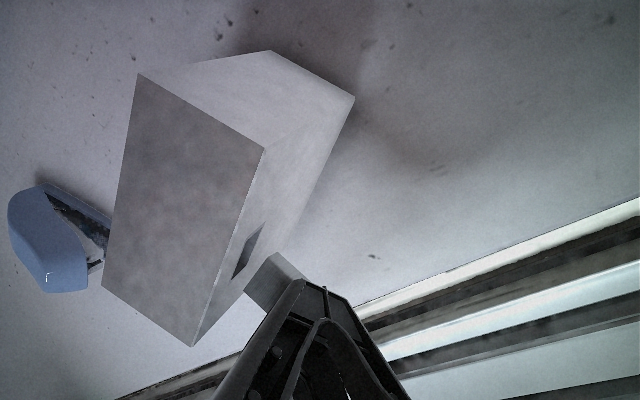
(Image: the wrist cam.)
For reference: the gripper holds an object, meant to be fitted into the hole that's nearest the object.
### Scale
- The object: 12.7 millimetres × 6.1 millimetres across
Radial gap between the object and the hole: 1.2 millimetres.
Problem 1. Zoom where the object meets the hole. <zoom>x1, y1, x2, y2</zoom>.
<zoom>200, 180, 340, 320</zoom>
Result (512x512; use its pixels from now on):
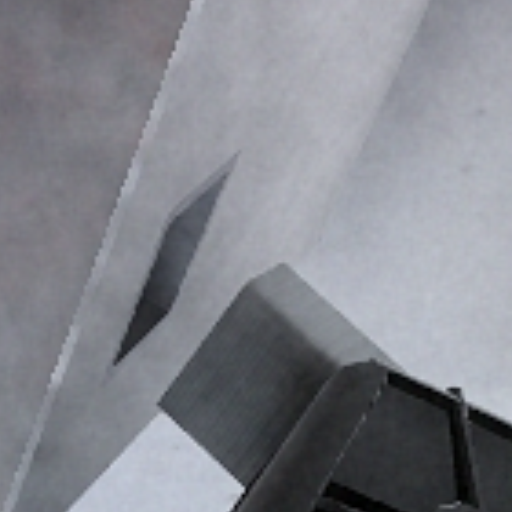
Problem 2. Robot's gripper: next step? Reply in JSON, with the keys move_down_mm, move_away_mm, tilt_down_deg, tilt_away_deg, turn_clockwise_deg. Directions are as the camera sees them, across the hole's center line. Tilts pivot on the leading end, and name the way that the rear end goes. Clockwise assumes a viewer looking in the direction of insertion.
{"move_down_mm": -1.9, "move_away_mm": 0.2, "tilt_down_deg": -10, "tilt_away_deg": 1, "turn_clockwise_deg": -15}
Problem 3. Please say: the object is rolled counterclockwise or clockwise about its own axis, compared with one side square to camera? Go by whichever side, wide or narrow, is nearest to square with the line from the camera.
Counterclockwise
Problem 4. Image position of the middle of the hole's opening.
(169, 270)
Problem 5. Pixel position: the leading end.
(218, 334)
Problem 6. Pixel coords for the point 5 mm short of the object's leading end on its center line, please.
(268, 379)
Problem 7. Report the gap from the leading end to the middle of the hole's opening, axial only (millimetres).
5.8
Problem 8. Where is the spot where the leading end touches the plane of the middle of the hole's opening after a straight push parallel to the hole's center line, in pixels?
(154, 292)
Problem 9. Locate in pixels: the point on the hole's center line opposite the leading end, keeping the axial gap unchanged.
(233, 311)
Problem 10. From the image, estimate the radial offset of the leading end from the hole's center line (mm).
1.9
